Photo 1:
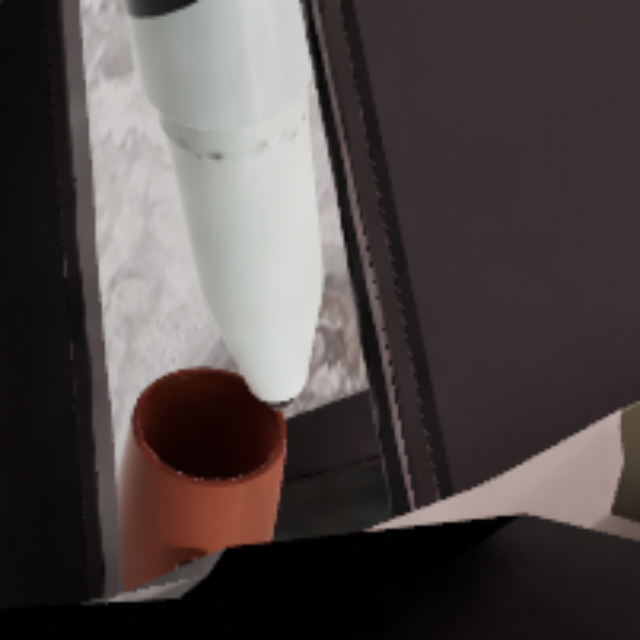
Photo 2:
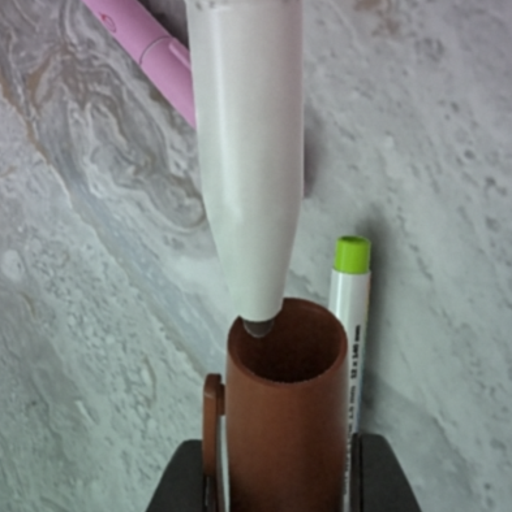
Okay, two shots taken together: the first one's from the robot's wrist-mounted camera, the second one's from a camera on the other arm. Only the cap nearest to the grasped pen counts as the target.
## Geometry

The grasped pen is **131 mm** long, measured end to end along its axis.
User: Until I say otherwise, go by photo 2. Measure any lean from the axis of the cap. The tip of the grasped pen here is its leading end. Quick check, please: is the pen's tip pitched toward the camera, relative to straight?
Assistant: Yes
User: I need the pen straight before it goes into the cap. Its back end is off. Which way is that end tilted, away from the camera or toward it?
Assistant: Away from the camera.
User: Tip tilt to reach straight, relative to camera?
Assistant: 14° away from the camera.
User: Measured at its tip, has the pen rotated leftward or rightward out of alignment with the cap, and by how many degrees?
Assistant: Rightward, 2°
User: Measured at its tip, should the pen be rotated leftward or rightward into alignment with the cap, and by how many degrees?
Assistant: Leftward, 2°
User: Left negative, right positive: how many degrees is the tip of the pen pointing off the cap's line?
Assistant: 2°
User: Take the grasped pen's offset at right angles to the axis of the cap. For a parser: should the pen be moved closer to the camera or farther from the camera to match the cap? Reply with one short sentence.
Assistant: It should be moved farther from the camera.
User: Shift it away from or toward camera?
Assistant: Away
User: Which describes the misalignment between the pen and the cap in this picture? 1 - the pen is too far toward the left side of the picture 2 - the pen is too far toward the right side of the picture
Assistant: 1
